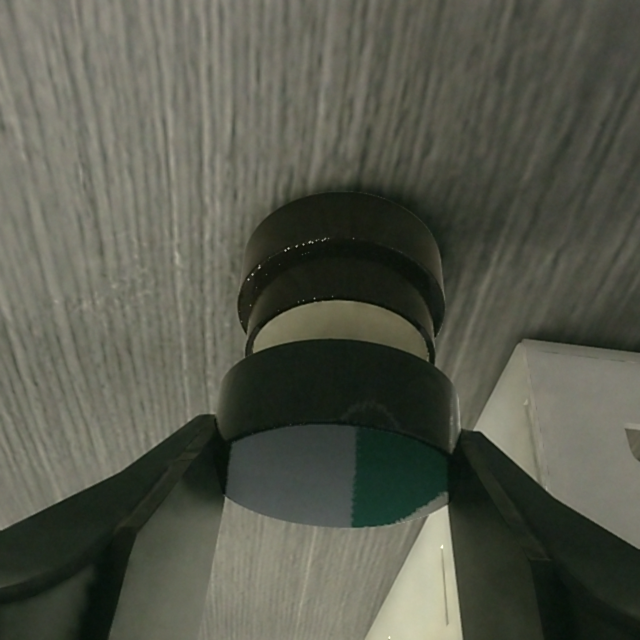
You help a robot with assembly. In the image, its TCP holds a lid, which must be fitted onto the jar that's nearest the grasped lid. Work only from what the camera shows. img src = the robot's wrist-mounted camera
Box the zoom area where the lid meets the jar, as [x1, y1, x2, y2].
[170, 210, 540, 580]
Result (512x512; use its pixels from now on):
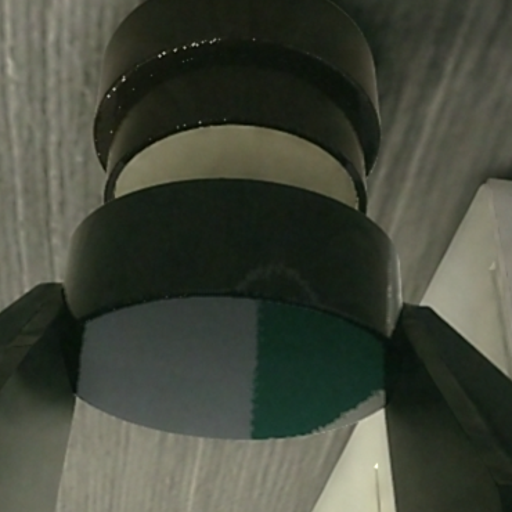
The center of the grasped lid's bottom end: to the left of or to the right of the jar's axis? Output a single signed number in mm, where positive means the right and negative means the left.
0
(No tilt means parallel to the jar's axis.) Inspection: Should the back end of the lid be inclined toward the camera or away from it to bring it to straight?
The back end should be inclined 6.8° toward the camera.
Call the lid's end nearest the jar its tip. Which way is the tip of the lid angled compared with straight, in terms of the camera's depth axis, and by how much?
Toward the camera, 6.8°
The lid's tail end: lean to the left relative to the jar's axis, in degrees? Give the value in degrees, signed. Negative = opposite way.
+1.1
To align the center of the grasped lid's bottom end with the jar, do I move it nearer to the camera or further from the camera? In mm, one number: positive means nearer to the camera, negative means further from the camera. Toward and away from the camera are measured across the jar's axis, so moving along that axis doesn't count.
-7
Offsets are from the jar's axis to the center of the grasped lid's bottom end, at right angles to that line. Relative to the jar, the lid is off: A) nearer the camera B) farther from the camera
A
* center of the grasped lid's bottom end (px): [232, 269]
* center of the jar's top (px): [234, 210]
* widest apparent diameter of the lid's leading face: 332 px
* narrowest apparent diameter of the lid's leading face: 164 px
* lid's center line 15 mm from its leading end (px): [227, 372]
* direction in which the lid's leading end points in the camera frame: [0.05, -0.81, 0.58]
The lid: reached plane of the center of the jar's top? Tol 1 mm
no
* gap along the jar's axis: 16 mm
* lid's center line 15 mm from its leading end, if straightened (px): [230, 365]
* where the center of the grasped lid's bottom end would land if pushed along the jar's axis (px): [234, 180]
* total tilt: 6.9°
